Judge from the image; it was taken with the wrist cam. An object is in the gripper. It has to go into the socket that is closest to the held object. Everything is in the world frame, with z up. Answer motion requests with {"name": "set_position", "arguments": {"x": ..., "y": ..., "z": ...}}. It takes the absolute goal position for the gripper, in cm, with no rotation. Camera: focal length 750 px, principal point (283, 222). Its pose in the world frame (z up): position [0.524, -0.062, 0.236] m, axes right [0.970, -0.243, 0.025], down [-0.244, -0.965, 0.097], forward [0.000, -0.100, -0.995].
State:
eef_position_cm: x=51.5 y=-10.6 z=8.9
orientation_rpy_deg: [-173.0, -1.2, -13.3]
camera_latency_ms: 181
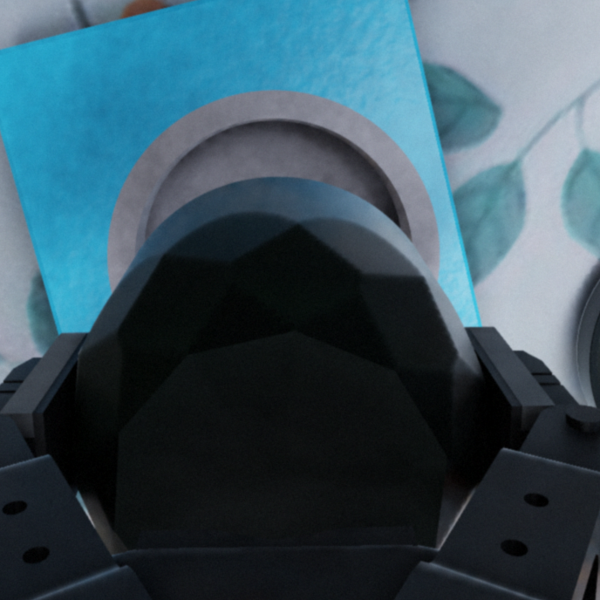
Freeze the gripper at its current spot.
{"name": "set_position", "arguments": {"x": 51.5, "y": -10.6, "z": 8.9}}
